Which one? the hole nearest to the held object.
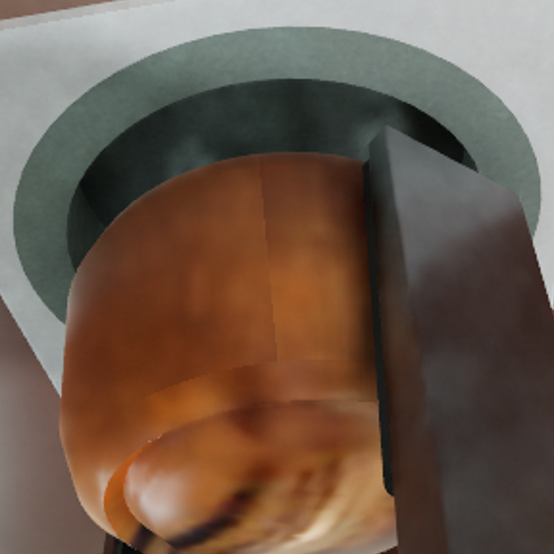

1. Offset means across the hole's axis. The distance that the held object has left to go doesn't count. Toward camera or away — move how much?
5.3 mm toward the camera.
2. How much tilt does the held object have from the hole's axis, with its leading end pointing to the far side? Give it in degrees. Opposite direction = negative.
0
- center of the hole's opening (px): (276, 246)
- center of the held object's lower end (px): (275, 292)
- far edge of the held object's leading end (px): (284, 396)
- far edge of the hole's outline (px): (285, 363)
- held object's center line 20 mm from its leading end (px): (285, 393)
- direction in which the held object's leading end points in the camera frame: [-0.05, -0.80, 0.59]
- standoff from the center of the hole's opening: 0.0056 m
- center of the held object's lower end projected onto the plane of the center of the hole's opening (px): (273, 266)
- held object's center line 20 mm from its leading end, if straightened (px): (283, 393)
